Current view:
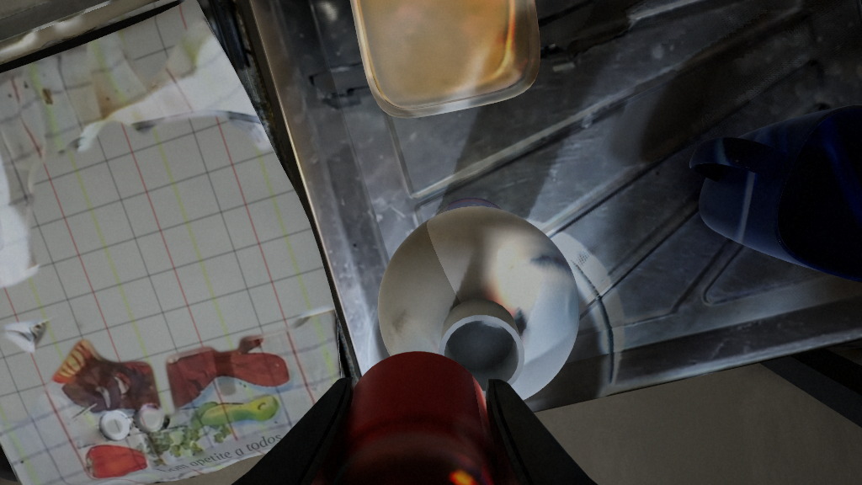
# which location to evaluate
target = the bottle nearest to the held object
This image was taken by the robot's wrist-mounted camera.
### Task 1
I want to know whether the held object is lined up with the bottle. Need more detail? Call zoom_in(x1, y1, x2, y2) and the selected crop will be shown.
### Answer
zoom_in(280, 205, 560, 485)
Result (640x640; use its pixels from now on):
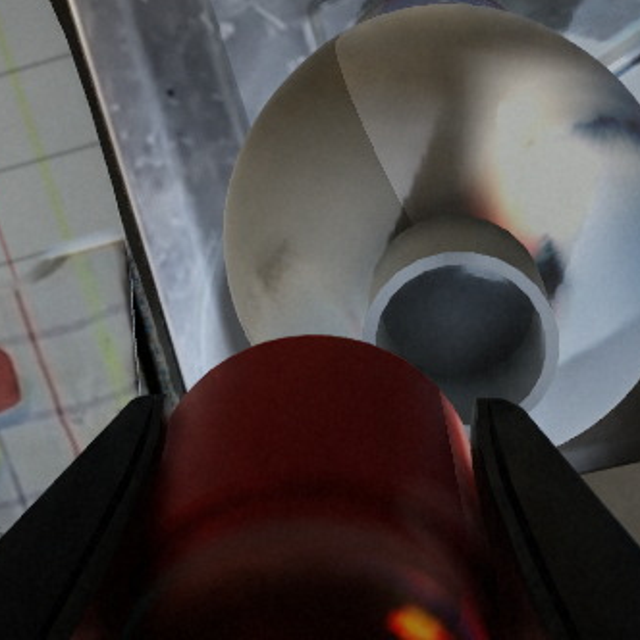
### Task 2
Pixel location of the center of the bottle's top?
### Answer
(460, 346)
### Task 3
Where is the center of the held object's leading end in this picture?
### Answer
(315, 470)
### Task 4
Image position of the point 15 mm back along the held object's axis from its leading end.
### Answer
(312, 584)
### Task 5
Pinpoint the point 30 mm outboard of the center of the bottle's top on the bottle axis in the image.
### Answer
(471, 479)
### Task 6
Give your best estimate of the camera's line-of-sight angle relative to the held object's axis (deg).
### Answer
32.9
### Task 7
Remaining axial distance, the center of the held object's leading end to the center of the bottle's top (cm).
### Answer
2.72 cm
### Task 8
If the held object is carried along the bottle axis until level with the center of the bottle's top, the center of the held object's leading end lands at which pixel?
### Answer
(339, 353)
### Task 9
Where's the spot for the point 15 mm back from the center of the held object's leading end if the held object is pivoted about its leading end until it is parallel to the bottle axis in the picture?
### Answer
(295, 569)
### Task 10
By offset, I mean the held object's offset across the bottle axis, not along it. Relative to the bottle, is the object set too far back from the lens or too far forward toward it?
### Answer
Too far back from the lens, 2.0 mm.
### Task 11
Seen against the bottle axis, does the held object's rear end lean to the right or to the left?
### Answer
right
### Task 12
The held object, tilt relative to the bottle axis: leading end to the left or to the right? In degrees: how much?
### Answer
5.1° left
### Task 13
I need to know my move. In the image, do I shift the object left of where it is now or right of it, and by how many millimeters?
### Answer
Right of it, 13.7 mm
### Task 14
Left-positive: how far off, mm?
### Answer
13.7 mm
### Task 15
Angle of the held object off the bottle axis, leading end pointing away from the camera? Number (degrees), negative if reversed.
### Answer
-4.7
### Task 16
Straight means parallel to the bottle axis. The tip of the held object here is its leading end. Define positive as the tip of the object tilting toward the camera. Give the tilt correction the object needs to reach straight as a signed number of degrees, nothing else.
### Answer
-4.7
